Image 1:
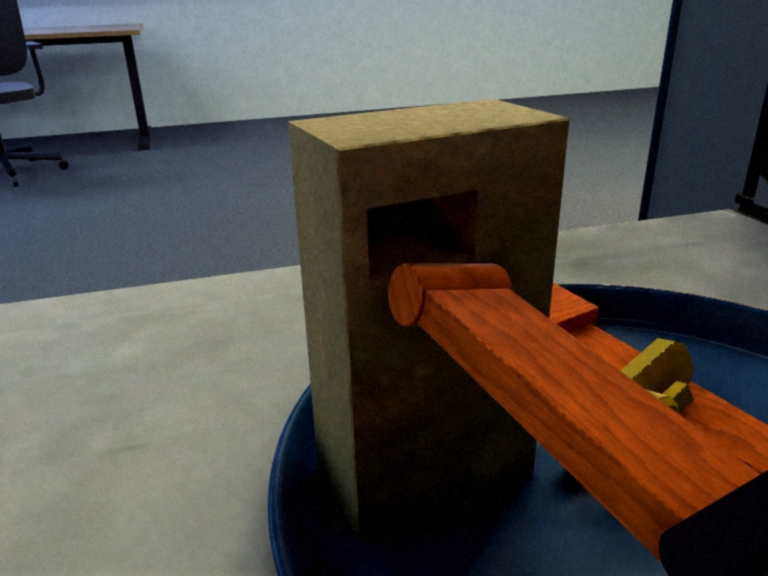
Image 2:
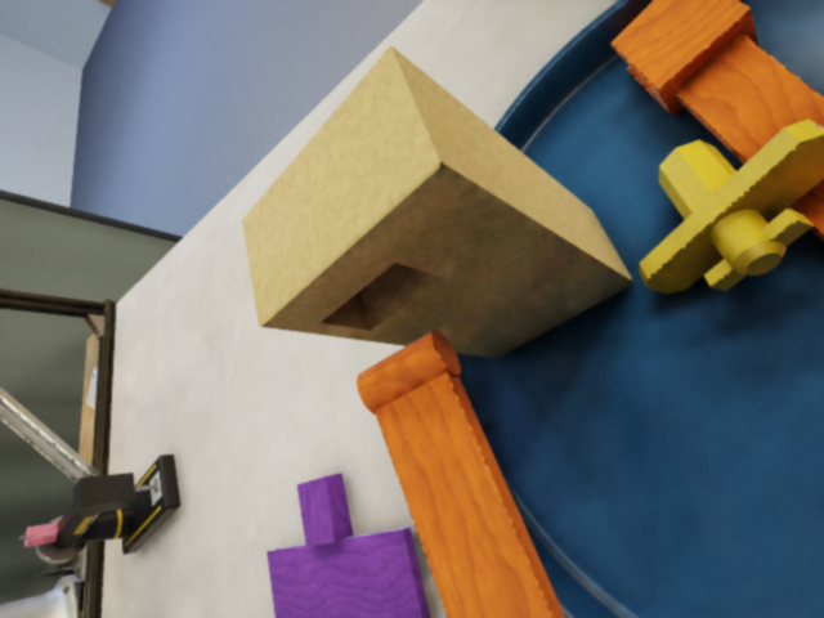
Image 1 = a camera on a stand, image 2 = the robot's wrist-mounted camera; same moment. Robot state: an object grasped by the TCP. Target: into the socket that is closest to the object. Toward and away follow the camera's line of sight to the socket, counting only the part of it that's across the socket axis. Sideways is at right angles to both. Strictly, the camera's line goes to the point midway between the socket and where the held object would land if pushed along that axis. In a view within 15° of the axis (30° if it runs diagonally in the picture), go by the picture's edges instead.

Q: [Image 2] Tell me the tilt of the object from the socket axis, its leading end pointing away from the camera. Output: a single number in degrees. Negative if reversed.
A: -2

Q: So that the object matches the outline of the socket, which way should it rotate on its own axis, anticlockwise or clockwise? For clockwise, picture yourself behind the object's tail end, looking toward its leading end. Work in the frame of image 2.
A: Anticlockwise

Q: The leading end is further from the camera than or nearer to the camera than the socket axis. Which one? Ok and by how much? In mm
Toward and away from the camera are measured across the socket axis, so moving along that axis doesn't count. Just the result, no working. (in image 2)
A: 7.6 mm further

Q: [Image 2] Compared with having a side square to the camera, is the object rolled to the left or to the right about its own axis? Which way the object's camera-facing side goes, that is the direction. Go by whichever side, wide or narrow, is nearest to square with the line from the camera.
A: Left
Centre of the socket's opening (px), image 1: (424, 235)
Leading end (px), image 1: (435, 280)
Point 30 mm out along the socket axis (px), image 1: (489, 278)
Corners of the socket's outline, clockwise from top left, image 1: (366, 208), (477, 189), (474, 258), (369, 282)
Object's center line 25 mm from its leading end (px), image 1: (496, 332)
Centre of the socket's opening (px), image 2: (381, 300)
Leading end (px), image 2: (399, 351)
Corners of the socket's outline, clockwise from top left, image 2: (320, 322), (395, 262), (443, 278), (370, 330)
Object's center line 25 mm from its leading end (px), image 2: (432, 435)
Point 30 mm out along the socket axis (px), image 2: (411, 401)
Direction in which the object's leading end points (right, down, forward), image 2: [-0.36, -0.85, 0.38]
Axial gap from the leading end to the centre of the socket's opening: 13.5 mm
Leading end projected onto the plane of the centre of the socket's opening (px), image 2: (387, 311)
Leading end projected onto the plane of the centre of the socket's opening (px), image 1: (409, 261)
